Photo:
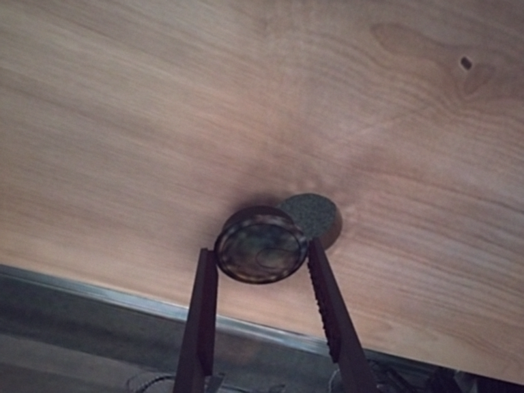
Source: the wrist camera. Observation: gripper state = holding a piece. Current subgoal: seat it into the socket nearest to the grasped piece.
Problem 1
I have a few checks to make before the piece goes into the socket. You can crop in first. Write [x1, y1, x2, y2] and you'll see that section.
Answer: [120, 70, 380, 330]
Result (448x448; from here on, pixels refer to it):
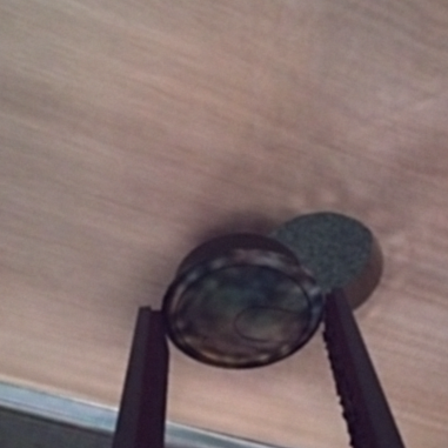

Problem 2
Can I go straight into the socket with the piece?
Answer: Not yet. Swing the piece's tail end 6.5° towards the camera, pivoting on its leading end. Move the piece 26.3 mm right and 5.9 mm away from the camera. Then push it straight in.

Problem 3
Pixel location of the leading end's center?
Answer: (239, 285)

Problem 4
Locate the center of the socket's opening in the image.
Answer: (318, 271)

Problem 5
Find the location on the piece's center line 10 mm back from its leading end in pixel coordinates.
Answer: (241, 307)

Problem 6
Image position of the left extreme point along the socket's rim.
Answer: (252, 282)

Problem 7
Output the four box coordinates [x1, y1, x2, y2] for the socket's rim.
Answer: [253, 213, 383, 322]

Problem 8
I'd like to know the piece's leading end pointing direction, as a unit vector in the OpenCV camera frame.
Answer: [-0.06, -0.56, 0.82]

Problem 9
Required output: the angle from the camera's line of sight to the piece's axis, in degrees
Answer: 41.5

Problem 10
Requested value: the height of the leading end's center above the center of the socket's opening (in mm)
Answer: 9.4

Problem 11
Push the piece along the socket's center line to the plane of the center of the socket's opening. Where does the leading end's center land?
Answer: (238, 269)
